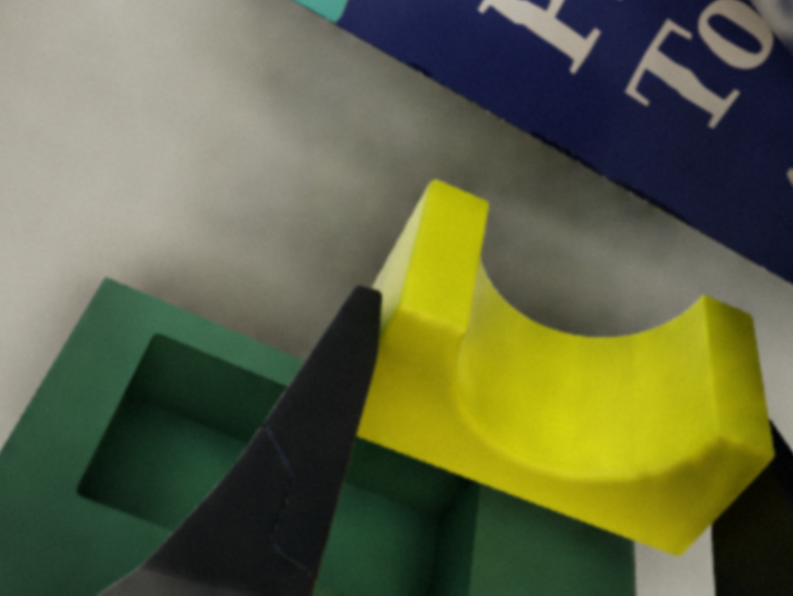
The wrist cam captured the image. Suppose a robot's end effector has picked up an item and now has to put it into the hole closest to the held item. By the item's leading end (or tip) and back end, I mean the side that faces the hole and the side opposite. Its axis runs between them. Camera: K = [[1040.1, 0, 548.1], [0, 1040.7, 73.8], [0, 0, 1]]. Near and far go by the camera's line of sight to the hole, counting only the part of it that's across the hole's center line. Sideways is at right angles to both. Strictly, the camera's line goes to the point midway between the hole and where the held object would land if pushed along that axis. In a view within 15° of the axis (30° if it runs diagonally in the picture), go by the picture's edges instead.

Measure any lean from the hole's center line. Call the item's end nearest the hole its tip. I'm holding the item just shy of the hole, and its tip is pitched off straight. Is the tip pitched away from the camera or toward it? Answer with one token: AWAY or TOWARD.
AWAY
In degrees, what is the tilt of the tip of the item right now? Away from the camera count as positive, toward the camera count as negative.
+2°
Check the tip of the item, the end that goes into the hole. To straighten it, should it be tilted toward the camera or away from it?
Toward the camera
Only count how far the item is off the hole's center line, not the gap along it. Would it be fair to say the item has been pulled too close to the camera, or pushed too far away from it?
pushed
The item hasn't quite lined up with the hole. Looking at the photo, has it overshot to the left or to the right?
It has overshot to the right.
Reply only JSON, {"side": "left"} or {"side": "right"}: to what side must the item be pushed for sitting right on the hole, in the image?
{"side": "left"}
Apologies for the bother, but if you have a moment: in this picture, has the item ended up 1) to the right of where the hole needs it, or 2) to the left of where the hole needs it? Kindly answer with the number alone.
1
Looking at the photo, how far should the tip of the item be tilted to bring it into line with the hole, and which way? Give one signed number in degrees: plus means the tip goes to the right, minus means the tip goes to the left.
-3°
